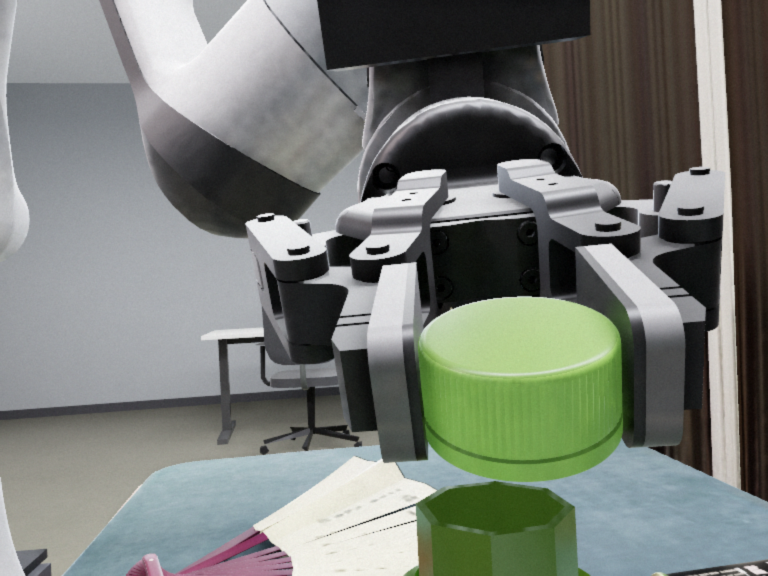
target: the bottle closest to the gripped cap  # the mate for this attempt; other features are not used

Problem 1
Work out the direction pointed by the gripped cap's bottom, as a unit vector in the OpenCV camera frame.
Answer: [0.12, 0.94, 0.33]
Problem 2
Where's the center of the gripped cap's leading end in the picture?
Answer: (520,421)
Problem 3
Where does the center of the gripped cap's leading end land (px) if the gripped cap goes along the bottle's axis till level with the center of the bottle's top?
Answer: (524,506)
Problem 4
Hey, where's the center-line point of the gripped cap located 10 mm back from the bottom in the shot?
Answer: (517,364)
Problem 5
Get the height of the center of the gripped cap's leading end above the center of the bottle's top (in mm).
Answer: 13
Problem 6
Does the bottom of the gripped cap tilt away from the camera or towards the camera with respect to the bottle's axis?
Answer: away
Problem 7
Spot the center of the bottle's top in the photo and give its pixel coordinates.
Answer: (492,504)
